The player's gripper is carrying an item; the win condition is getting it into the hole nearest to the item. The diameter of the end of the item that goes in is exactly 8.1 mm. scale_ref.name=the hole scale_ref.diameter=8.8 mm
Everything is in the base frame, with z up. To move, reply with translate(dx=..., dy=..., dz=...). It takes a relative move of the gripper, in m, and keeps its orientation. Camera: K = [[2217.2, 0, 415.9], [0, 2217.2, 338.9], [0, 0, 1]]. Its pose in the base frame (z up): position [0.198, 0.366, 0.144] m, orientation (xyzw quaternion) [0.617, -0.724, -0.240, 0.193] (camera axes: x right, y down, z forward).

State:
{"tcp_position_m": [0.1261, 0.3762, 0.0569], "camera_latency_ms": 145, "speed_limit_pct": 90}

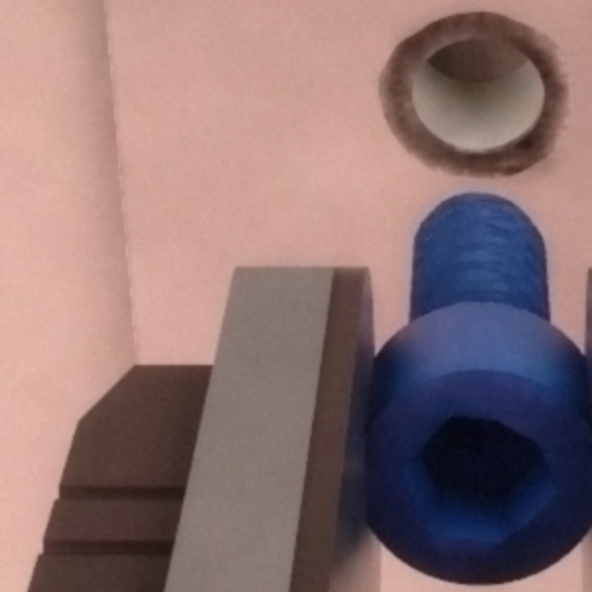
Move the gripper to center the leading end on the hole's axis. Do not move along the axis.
translate(dx=0.0020, dy=-0.0003, dz=0.0000)
